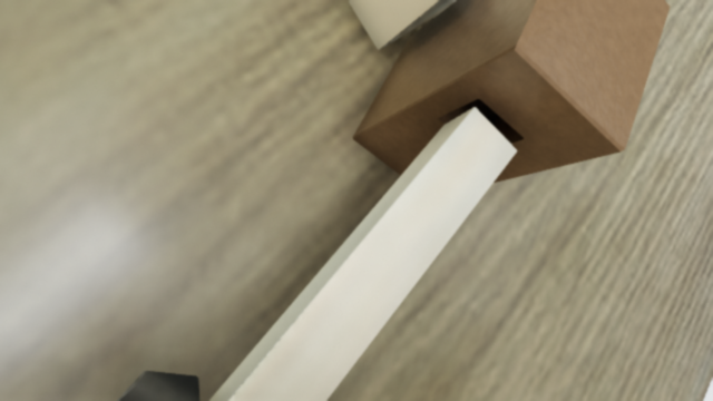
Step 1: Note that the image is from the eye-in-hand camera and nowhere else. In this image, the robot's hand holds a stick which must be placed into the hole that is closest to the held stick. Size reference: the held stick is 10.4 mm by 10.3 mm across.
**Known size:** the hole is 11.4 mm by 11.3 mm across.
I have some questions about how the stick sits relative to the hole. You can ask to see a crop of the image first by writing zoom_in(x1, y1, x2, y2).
zoom_in(320, 70, 650, 400)
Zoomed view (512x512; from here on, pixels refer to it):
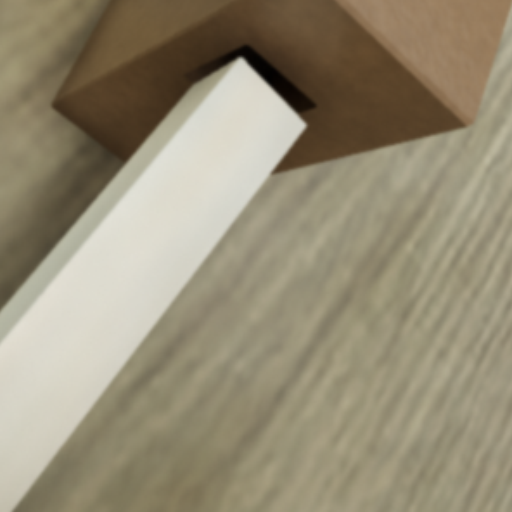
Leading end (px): (248, 103)
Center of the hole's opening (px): (248, 90)
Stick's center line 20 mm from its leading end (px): (140, 236)
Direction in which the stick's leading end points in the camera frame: [0.62, -0.72, 0.31]
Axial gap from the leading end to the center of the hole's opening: 3.3 mm
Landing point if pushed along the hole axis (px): (258, 80)
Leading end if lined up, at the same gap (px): (238, 112)
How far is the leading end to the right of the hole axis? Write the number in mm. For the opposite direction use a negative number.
0.6
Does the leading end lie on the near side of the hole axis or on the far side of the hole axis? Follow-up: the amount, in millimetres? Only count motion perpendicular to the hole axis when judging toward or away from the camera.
Near side, 2.4 mm
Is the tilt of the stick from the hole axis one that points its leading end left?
No
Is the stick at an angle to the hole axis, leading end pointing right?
Yes
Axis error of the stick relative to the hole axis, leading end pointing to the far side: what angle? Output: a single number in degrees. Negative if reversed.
0
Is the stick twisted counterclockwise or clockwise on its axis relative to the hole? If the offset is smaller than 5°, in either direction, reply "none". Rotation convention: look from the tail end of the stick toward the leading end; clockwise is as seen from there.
Counterclockwise
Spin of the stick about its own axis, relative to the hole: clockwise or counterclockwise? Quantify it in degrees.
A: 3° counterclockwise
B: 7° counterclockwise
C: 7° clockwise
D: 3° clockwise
B
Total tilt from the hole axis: 12°
